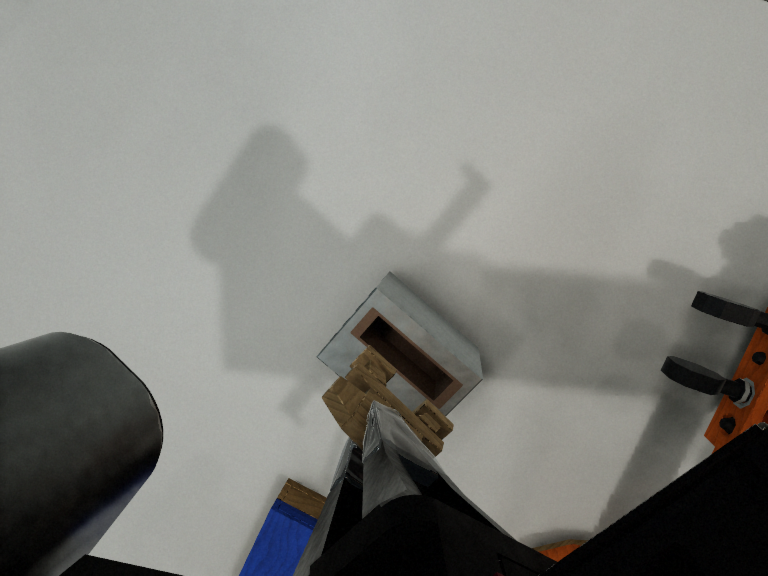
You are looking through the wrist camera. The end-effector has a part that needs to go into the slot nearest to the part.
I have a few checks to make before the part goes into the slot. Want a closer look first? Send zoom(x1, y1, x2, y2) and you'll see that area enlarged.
zoom(290, 260, 520, 490)
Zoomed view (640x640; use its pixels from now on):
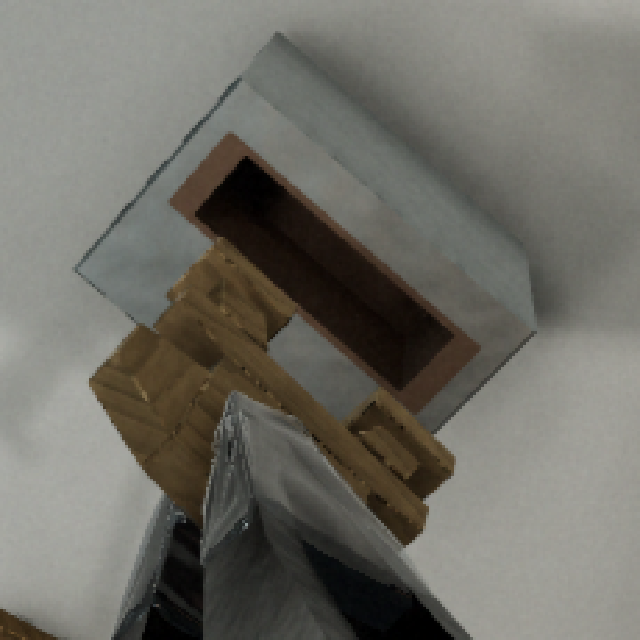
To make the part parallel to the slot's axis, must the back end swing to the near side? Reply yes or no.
Yes
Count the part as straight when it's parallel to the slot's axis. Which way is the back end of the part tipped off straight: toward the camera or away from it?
The back end is tipped away from the camera.
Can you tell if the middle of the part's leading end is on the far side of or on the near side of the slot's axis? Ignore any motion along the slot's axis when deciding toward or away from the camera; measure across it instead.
Near side
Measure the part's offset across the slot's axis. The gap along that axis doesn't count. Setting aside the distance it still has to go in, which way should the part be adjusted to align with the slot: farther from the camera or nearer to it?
Farther
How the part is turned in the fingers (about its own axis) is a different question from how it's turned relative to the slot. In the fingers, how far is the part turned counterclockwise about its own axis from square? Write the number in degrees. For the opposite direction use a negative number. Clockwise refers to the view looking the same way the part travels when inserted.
-1.3
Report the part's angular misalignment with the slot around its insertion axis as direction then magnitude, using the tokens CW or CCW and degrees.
CW 1.9
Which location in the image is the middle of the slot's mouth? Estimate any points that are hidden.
(323, 274)
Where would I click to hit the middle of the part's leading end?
(314, 369)
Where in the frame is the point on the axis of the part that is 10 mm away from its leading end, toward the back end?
(299, 401)
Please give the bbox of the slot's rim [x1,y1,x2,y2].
[193, 154, 455, 392]
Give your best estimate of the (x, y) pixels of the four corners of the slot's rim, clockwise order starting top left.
(245, 154), (455, 335), (399, 392), (193, 214)
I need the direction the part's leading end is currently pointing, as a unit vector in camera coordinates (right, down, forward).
[0.24, -0.23, 0.94]
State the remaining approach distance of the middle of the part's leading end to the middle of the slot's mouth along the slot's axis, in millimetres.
52.3 mm
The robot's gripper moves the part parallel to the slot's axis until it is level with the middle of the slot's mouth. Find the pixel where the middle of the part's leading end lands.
(344, 252)
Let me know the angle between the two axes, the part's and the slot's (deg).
5.9°
